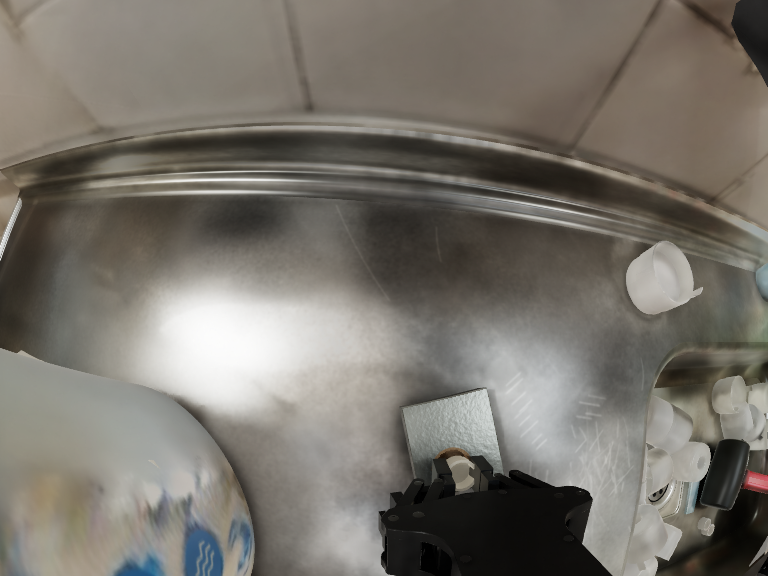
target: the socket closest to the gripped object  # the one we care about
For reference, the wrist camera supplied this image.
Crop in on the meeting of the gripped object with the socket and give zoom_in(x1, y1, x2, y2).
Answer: zoom_in(400, 420, 500, 520)
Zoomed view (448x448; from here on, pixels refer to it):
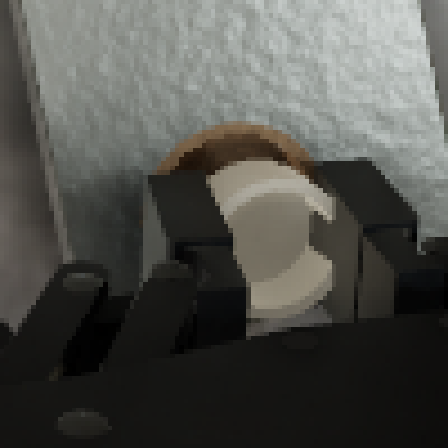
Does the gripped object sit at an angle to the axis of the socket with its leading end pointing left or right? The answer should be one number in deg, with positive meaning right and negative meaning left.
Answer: 0
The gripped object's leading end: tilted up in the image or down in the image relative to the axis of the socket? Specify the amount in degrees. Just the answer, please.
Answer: Up, 1°
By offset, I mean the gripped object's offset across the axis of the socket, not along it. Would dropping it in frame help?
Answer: No
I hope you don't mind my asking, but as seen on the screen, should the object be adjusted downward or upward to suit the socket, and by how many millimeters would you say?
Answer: Upward, 1.8 mm
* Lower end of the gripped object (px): (250,225)
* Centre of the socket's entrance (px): (234,212)
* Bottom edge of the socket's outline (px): (234,287)
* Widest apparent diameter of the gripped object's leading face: 142 px
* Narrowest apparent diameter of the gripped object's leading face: 127 px
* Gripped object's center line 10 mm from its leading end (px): (268,242)
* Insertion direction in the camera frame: [-0.02, 0.31, 0.95]
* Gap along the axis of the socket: 1.2 mm
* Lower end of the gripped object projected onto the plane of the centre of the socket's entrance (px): (248,223)
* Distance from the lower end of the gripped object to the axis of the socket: 2.6 mm
